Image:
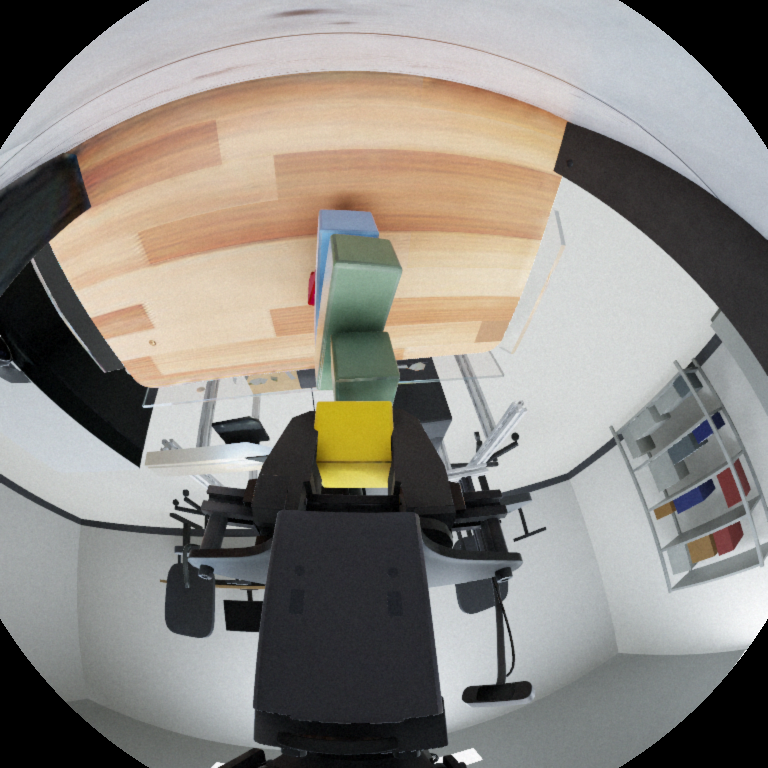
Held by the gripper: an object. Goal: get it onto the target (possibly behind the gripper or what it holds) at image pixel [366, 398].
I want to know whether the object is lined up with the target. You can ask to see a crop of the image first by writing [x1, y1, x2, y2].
[260, 350, 440, 530]
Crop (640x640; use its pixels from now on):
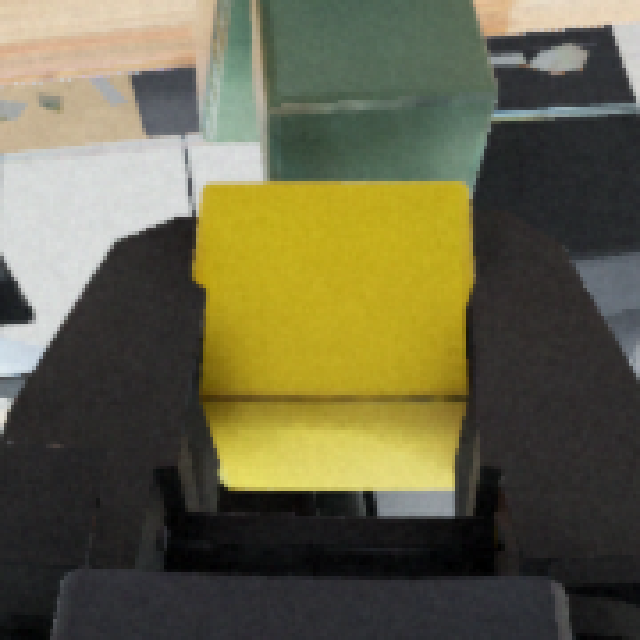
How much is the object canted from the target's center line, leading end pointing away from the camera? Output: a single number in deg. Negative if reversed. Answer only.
+1.5
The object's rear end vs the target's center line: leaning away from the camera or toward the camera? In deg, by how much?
toward, 1.5°
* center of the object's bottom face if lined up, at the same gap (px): (390, 254)
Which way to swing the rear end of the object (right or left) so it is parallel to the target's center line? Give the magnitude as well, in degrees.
right, 7.9°
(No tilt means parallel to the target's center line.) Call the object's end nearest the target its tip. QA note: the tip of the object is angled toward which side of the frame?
Right
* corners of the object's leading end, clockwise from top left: (200, 178), (471, 177), (458, 302), (232, 303)
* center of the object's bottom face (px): (340, 246)
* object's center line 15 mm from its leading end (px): (338, 359)
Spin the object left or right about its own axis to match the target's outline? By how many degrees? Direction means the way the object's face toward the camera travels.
right, 4.9°
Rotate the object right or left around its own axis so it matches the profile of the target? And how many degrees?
right, 4.9°
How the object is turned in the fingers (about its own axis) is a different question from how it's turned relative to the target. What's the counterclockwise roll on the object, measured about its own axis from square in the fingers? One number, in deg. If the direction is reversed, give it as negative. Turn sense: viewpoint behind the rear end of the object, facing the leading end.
+1.9
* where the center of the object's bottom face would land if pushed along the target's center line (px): (329, 162)
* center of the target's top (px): (377, 171)
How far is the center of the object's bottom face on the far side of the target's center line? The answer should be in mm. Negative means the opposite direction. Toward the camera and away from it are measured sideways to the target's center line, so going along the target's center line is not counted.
-3.7
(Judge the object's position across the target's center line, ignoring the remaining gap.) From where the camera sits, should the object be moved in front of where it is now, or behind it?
behind
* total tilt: 8.0°
